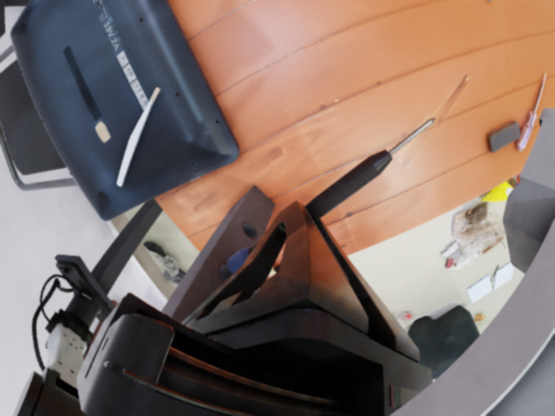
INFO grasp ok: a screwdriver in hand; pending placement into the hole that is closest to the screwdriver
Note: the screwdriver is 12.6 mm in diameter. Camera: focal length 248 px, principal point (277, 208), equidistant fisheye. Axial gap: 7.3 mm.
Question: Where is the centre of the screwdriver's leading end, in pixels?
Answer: (234, 267)

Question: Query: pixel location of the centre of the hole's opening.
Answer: (229, 275)

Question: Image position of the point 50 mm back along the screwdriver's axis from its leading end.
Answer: (295, 224)

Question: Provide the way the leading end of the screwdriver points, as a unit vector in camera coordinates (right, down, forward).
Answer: [-0.69, 0.55, 0.47]

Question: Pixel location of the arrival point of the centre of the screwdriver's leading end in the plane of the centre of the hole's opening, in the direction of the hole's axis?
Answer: (227, 272)

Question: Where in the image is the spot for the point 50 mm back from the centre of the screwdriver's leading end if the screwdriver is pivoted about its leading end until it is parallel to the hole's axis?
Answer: (294, 219)

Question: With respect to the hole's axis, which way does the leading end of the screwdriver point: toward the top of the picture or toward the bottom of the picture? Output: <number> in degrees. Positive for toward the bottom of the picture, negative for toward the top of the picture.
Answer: -2

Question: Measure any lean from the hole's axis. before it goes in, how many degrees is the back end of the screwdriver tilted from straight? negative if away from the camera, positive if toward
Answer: +3°

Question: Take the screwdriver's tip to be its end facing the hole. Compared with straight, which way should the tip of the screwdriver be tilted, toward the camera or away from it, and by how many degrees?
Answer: Toward the camera, 3°

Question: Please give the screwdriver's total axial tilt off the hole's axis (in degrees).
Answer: 4°
